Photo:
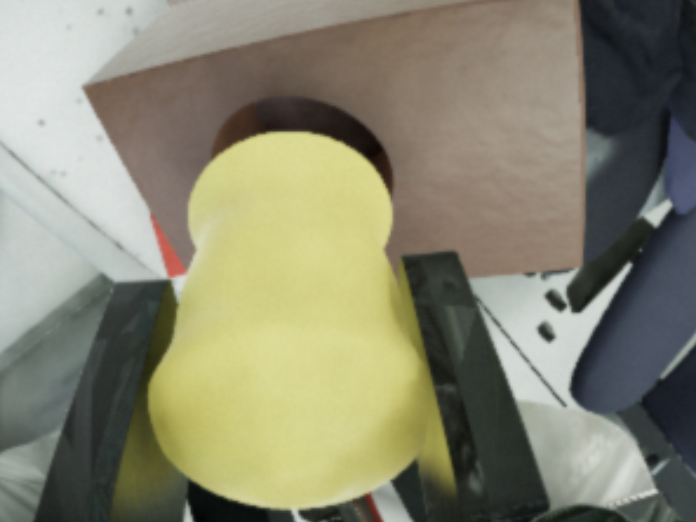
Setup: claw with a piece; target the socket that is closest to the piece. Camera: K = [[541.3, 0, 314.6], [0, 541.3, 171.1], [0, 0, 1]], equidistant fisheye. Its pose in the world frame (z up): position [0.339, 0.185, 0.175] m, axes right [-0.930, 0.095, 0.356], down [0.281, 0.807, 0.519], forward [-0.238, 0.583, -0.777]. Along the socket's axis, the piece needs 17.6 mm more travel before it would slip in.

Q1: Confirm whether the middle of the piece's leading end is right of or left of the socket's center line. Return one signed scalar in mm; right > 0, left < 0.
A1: 1.0
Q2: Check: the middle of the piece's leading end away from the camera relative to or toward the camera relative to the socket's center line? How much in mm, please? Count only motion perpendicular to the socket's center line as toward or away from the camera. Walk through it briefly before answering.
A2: Leading end at (290, 222), socket at (300, 178)
Gap along the axis ≈ 17.6 mm
Pushed straight in, it lands at (311, 160)
Its miss has a component of 20.1 px toward the camera
Scale that way ≈ 3.92 px/mm
Offset = 20.1 / 3.92 = 5.1 mm
Final answer: Toward, 5.1 mm
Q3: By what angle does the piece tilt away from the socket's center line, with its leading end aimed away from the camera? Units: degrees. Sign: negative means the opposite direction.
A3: 12
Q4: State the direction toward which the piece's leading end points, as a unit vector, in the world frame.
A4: [-0.31, 0.11, -0.95]
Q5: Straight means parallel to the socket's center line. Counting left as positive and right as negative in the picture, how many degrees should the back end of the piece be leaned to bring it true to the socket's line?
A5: 11°
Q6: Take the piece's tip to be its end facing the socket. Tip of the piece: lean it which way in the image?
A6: Right
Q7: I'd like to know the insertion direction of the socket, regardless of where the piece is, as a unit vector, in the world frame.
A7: [-0.54, -0.02, -0.84]
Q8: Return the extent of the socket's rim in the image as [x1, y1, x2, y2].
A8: [211, 96, 393, 244]
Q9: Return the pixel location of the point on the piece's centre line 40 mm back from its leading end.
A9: (291, 423)
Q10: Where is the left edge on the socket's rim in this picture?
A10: (212, 147)
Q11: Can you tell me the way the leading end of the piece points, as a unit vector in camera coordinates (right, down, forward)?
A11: [-0.04, -0.49, 0.87]
